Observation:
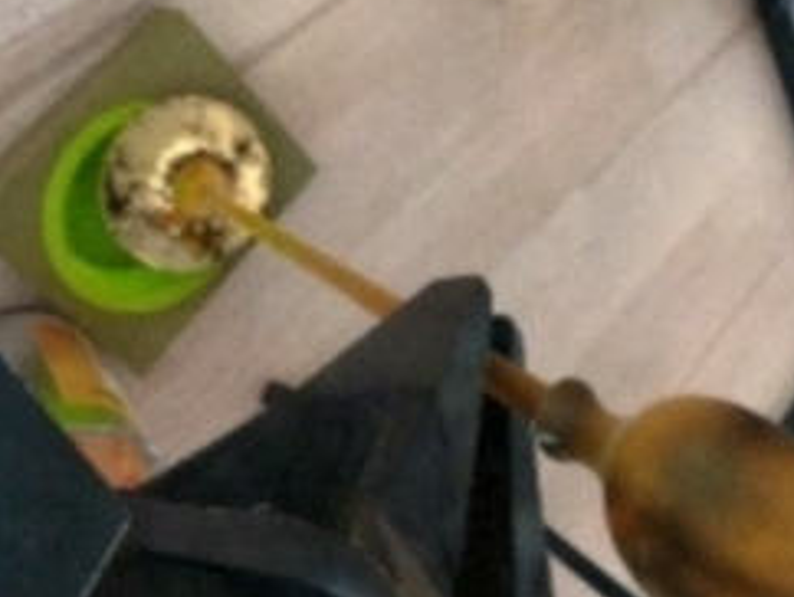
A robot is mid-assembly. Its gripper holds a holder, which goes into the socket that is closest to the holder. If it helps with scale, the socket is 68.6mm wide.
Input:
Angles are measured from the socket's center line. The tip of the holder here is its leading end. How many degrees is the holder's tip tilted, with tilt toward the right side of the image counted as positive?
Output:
6°
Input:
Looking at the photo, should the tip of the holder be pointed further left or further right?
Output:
It should be pointed further left.
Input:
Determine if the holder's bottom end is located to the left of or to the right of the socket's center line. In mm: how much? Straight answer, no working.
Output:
Right, 13.0 mm
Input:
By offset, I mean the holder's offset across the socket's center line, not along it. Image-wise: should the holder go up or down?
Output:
Down
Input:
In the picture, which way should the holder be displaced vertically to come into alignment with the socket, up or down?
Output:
Down
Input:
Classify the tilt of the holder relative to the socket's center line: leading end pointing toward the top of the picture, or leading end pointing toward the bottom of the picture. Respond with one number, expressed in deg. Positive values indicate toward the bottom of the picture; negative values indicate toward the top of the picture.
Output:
4
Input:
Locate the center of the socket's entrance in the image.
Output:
(151, 205)
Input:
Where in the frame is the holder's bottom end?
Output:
(187, 181)
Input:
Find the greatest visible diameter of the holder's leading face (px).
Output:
178 px
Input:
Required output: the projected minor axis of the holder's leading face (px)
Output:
163 px
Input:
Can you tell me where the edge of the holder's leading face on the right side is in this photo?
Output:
(267, 173)
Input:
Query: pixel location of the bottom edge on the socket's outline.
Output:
(152, 292)
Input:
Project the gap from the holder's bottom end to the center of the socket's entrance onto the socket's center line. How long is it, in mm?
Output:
Unclear at this size: probably 0 to 23 mm. A closer look would help.
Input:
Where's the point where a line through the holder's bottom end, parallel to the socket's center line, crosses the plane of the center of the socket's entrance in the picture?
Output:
(183, 179)
